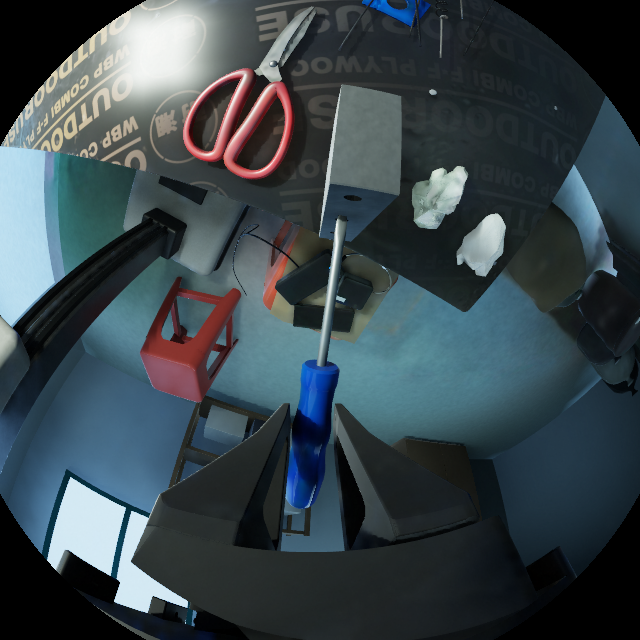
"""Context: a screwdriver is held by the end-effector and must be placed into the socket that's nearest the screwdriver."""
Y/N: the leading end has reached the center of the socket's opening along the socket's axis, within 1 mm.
yes
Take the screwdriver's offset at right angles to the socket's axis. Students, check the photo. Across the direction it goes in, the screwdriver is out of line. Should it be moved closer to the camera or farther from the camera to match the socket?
Farther
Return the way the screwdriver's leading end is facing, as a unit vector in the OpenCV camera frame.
[0.14, -0.98, -0.15]
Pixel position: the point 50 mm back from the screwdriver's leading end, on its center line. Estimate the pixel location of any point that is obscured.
(325, 336)
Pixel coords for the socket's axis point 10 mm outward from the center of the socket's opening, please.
(339, 241)
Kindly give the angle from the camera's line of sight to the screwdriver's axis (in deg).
74°
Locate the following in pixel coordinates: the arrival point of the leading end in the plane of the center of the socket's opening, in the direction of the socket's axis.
(342, 214)
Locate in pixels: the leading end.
(342, 215)
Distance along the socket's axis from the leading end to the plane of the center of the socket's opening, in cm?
0.07 cm
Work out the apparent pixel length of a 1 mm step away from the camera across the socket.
0.6
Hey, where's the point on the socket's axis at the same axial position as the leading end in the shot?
(341, 221)
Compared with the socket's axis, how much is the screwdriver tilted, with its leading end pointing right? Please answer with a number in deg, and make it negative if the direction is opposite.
1
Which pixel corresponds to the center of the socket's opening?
(341, 219)
